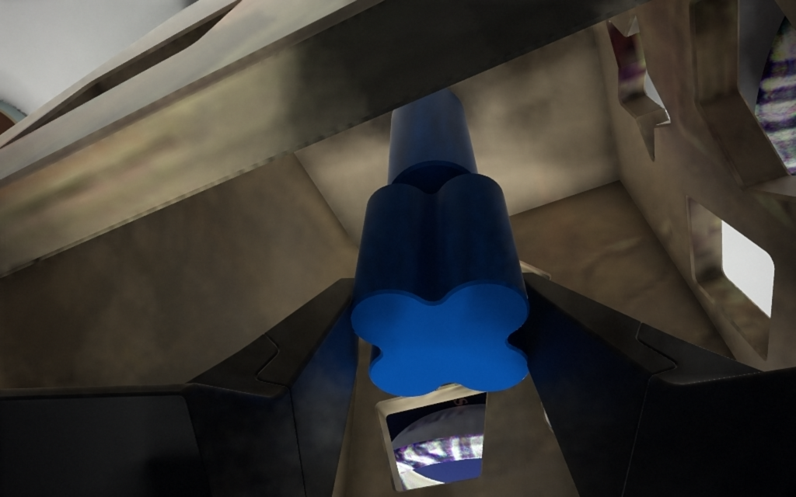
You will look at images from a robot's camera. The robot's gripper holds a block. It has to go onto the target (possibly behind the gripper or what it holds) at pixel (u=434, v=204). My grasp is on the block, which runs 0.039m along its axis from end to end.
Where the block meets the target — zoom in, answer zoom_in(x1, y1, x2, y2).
zoom_in(240, 60, 570, 390)
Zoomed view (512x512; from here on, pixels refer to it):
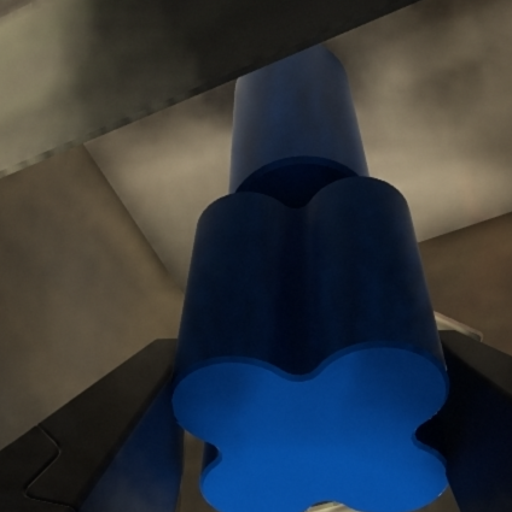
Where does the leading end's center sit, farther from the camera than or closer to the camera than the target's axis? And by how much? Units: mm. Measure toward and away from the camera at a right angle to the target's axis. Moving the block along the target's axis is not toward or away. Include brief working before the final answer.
Leading end at (308, 269), target at (302, 225)
Gap along the axis ≈ 13.2 mm
Pushed straight on, it lands at (304, 227)
Its miss has a component of 2.3 px farther from the camera
Scale that way ≈ 4.24 px/mm
Offset = 2.3 / 4.24 = 0.5 mm
Answer: Farther, 0.5 mm
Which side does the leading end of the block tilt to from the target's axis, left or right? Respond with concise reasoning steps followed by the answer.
Leading end at (308, 269)
30 mm back along its center line: (312, 395)
If it were straight, that would be at (318, 396)
The difference has a component of 5.9 px left
At about 6.81 px/mm, that's 5.9 / 6.81 = 0.9 mm
Its back end leans asin(0.9 / 30) = 2° that way, so its leading end points right
Answer: Right
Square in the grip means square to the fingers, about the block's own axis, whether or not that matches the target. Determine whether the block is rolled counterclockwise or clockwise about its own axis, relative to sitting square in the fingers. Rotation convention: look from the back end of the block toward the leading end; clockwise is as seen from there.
Counterclockwise
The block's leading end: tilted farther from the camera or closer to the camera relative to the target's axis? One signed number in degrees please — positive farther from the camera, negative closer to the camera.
1
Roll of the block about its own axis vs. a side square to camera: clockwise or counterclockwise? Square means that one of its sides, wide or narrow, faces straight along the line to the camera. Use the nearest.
Counterclockwise
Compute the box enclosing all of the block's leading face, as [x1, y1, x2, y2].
[185, 167, 416, 352]
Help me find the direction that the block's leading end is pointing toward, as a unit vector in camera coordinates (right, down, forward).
[0.04, -0.64, 0.77]
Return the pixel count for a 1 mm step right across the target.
5.2
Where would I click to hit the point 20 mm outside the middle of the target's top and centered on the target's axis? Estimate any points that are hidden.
(307, 292)
